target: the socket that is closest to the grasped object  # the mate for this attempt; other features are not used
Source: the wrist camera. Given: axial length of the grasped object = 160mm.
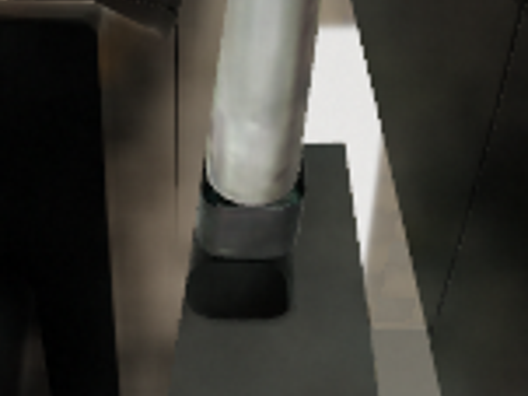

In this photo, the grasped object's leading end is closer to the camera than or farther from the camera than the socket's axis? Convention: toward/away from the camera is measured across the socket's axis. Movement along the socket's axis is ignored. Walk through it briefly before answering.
Leading end at (247, 223), socket at (239, 275)
Gap along the axis ≈ 21.0 mm
Pushed straight in, it lands at (239, 287)
Its miss has a component of 11.7 px closer to the camera
Scale that way ≈ 5.21 px/mm
Offset = 11.7 / 5.21 = 2.2 mm
Answer: closer
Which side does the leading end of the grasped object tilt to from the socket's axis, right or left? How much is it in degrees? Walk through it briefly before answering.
Leading end at (247, 223)
30 mm back along its center line: (258, 98)
If it were straight, that would be at (261, 102)
The difference has a component of 3.9 px left
At about 7.94 px/mm, that's 3.9 / 7.94 = 0.5 mm
Its tail end leans asin(0.5 / 30) = 1° that way, so its leading end points right
Answer: right, 1°
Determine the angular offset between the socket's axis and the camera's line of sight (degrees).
28°
